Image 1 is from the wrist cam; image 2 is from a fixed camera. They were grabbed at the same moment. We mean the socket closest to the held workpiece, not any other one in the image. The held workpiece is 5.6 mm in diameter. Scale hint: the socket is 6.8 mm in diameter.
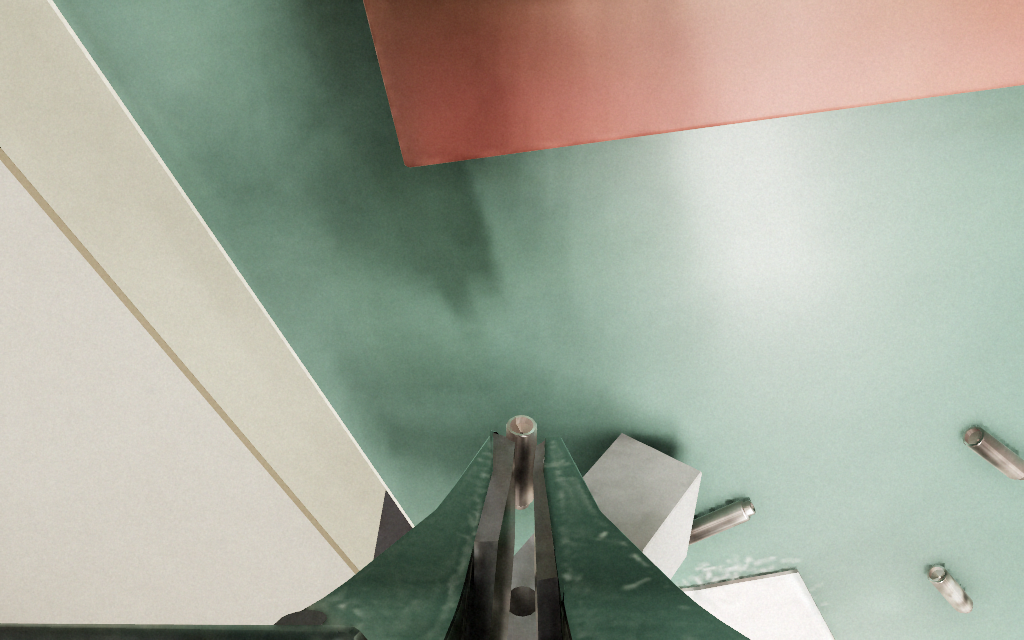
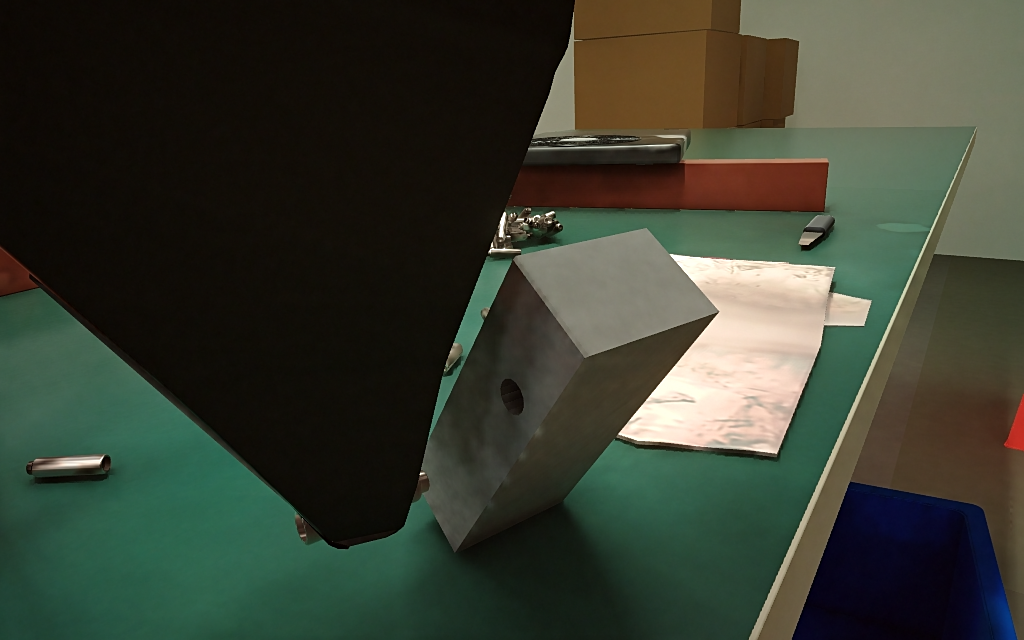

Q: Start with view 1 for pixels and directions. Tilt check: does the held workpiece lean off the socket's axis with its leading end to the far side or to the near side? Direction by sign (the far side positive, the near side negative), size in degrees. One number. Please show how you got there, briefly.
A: Leading end at x=520, y=503
20 mm back along its center line: x=521, y=429
If it were straight, that would be at x=519, y=429
The difference has a component of 0.0 px to the near side
At about 4.04 px/mm, that's 0.0 / 4.04 = 0.0 mm
Its rear end leans asin(0.0 / 20) = 0° that way
So: 0

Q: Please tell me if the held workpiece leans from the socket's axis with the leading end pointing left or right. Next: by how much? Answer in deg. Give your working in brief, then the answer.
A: Leading end at x=520, y=503
20 mm back along its center line: x=521, y=429
If it were straight, that would be at x=519, y=429
The difference has a component of 2.6 px right
At about 5.64 px/mm, that's 2.6 / 5.64 = 0.5 mm
Its rear end leans asin(0.5 / 20) = 1° that way, so its leading end points left
So: left, 1 deg

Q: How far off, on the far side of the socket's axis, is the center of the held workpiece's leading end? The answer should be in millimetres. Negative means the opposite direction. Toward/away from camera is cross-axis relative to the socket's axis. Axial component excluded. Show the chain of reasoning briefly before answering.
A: View 1: leading end at x=520, y=503, socket at x=522, y=601
View 2: leading end at x=425, y=479, socket at x=511, y=397
Let g be the gap along the axis, d the offset away from view 1's camera, and s the offset to the right in view 1
s ≈ -0.1 mm
In view 1 it looks 17.8 mm out along the axis: 0.55 g + 0.84 d = 17.8
In view 2 it looks 18.0 mm out along the axis: 0.84 g + 0.26 d + 0.47 s = 18.0
Solving: g = 18.7 mm, d = 8.9 mm
So: 8.9

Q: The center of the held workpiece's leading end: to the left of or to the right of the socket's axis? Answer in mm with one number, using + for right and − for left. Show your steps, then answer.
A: Leading end at x=520, y=503, socket at x=522, y=601
Gap along the axis ≈ 18.7 mm
Pushed straight in, it lands at x=521, y=562
Its miss has a component of 0.7 px left
Scale that way ≈ 4.95 px/mm
Offset = 0.7 / 4.95 = 0.1 mm
So: -0.1
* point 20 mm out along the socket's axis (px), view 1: x=521, y=537
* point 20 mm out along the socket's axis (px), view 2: x=412, y=432
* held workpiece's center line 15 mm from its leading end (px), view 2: x=339, y=513
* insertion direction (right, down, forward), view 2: [0.79, -0.22, 0.57]
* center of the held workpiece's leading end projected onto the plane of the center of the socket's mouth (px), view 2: x=514, y=443
